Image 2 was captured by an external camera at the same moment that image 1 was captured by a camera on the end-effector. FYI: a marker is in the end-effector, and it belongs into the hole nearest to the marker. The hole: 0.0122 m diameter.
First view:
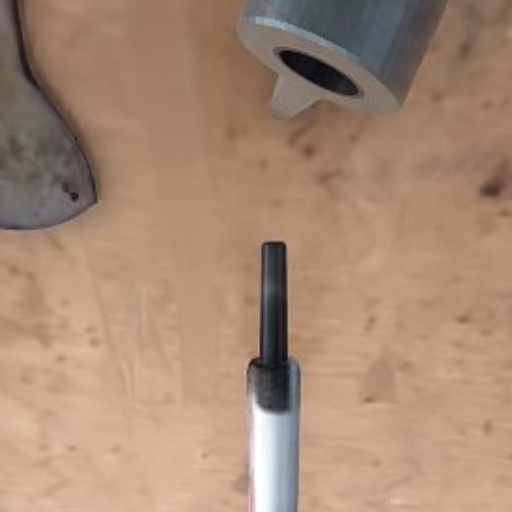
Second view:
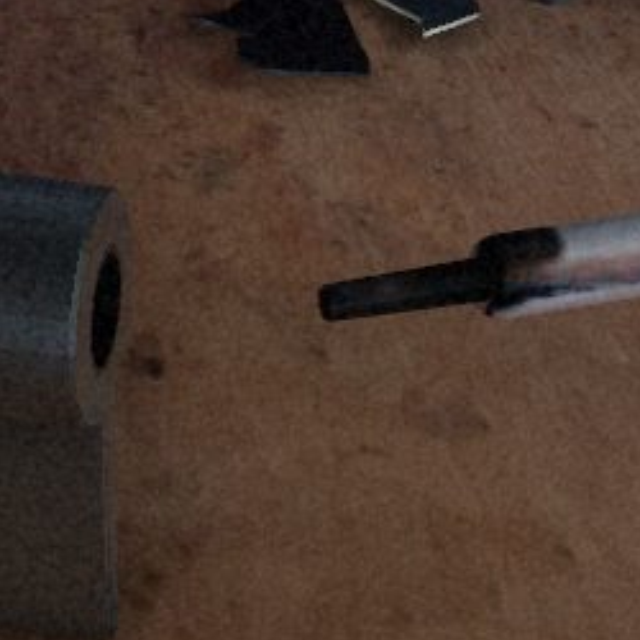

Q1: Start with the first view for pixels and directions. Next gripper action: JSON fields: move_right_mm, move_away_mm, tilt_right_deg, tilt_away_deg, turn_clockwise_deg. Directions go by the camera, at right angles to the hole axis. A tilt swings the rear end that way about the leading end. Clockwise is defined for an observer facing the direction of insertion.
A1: {"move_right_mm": -2.6, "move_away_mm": 2.9, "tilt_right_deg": -23, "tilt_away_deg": 3, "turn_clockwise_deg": 0}

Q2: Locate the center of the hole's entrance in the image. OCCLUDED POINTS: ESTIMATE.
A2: [319, 74]

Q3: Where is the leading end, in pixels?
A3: [274, 241]

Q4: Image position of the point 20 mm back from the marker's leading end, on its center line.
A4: [273, 368]

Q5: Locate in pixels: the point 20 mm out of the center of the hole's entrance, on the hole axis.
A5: [264, 219]

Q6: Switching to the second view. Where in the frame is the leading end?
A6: [320, 304]

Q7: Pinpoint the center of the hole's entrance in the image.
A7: [106, 310]

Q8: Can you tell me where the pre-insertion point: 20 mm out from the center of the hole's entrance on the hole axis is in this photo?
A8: [293, 337]

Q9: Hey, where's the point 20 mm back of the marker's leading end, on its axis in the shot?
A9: [495, 277]

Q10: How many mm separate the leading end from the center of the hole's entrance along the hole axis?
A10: 22.3 mm

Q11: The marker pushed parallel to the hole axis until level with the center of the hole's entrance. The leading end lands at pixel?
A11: [111, 273]

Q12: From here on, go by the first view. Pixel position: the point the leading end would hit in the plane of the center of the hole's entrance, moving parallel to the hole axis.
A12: [337, 77]
